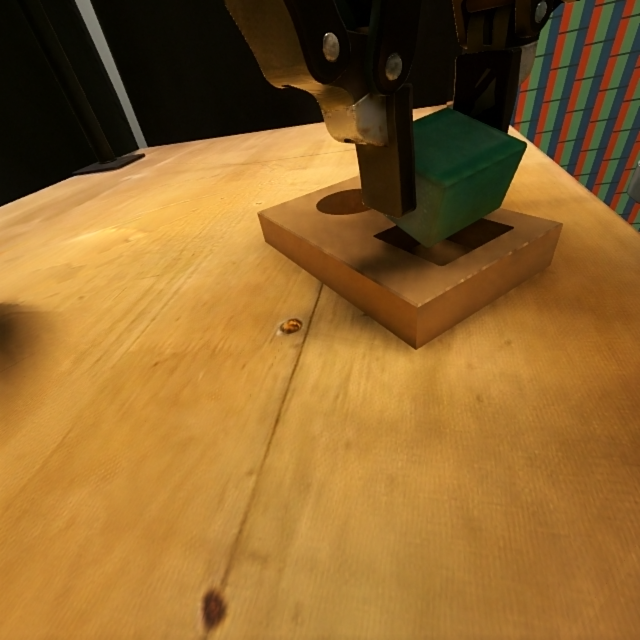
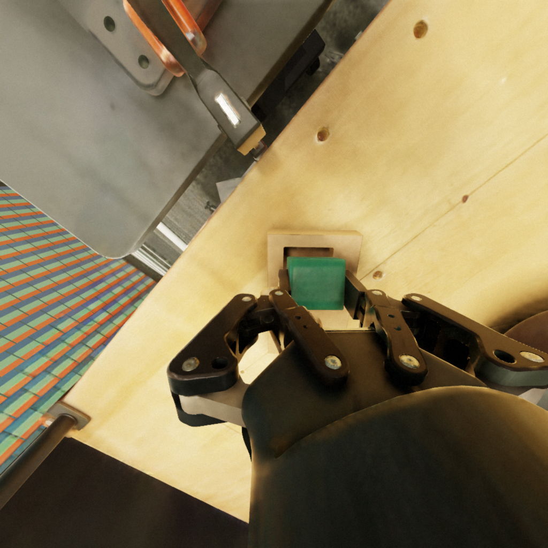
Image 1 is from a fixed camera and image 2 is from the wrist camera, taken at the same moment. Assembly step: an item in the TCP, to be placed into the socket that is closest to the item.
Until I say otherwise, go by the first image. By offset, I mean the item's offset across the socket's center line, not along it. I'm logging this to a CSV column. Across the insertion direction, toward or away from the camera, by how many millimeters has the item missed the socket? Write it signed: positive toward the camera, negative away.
-1.6
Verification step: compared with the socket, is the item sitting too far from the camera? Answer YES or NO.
YES
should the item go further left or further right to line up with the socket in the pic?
further right
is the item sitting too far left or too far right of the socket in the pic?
too far left
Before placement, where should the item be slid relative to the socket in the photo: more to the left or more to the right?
It should be slid more to the right.
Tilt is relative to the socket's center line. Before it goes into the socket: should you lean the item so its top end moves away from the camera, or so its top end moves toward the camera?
away
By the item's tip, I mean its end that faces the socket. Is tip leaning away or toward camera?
away
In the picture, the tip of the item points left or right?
left
